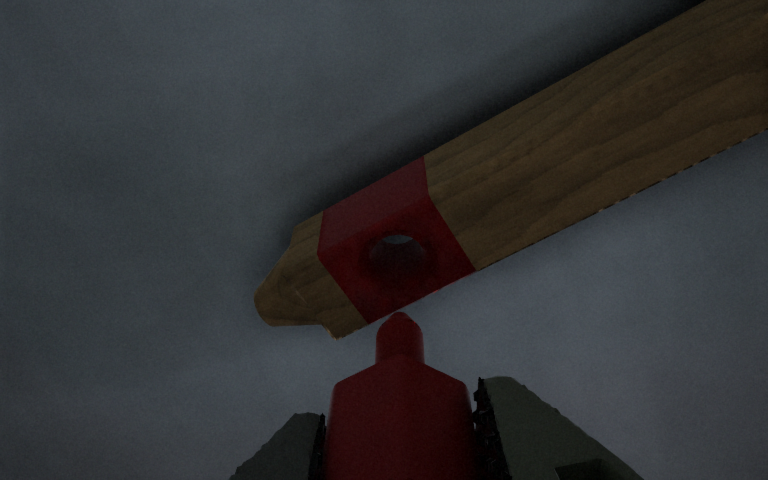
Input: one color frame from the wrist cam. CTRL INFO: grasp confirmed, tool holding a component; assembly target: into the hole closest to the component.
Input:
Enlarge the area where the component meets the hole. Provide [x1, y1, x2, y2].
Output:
[250, 170, 560, 480]
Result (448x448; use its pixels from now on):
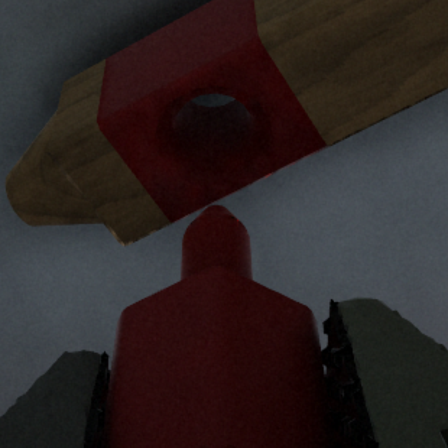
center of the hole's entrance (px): (214, 137)
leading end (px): (216, 216)
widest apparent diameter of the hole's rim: 106 px
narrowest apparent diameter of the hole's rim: 89 px
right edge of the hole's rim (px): (267, 135)
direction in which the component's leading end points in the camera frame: [0.02, -0.43, 0.90]
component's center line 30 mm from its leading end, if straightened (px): (224, 435)
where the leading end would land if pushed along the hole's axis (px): (215, 189)
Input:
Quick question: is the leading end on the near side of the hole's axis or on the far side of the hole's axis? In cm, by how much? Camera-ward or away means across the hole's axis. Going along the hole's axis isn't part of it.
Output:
far side, 0.7 cm
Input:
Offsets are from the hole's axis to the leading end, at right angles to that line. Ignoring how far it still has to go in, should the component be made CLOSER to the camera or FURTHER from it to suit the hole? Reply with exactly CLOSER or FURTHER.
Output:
CLOSER
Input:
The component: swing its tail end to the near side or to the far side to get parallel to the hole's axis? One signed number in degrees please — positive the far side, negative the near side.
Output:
5
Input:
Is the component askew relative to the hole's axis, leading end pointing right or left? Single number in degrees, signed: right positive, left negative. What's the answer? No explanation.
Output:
1
